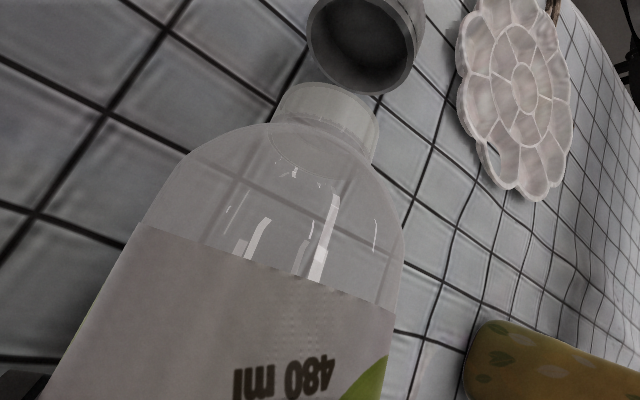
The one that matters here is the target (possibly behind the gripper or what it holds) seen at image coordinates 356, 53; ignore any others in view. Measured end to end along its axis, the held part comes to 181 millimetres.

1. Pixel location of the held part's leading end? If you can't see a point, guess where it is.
(328, 125)
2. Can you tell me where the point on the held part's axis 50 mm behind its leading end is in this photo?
(275, 261)
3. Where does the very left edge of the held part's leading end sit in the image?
(280, 102)
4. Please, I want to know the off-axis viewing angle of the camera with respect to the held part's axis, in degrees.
53°
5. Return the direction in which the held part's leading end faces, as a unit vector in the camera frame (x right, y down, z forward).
[0.32, -0.88, 0.34]
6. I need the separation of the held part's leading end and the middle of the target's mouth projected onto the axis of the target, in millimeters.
31.5 mm
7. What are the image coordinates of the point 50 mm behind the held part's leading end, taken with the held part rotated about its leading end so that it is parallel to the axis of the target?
(264, 256)
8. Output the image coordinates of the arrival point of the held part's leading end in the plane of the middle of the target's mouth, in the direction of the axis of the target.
(360, 59)
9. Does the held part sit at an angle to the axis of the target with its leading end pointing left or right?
Left
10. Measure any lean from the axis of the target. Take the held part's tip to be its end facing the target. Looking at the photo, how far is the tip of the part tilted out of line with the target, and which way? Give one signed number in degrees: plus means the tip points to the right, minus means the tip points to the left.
-4°
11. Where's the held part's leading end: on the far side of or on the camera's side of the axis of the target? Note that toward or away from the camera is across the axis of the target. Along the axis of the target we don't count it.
Far side
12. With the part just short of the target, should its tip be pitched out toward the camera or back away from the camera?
Out toward the camera
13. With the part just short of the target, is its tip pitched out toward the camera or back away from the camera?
Back away from the camera
